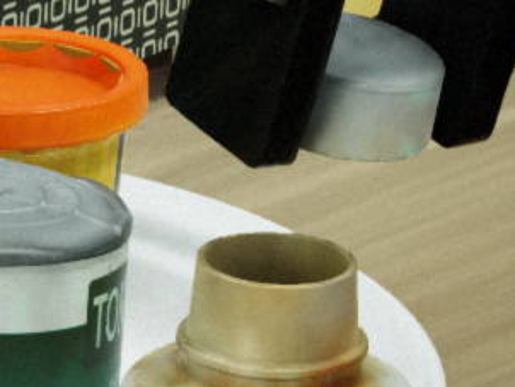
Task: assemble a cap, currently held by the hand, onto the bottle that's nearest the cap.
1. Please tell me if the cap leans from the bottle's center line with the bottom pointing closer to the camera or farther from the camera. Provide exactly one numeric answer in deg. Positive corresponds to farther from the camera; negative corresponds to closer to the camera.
+4
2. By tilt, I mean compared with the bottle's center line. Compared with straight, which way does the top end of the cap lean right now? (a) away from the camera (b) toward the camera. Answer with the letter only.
b
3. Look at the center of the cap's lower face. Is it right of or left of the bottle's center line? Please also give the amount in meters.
0.0060 m right
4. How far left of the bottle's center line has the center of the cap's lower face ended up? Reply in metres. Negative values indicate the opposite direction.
-0.0060
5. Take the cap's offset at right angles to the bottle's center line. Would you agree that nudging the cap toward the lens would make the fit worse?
No
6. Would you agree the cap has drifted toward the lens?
No
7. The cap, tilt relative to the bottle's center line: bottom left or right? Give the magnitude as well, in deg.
10° left
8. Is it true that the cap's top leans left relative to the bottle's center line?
no
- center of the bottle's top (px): (277, 258)
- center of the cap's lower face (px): (330, 121)
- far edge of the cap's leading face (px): (333, 83)
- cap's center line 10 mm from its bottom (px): (347, 55)
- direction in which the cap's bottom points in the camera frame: [-0.20, 0.87, 0.44]
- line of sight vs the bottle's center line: 70°
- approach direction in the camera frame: [-0.04, 0.92, 0.38]
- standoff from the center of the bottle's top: 0.0181 m
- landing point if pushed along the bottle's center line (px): (321, 244)
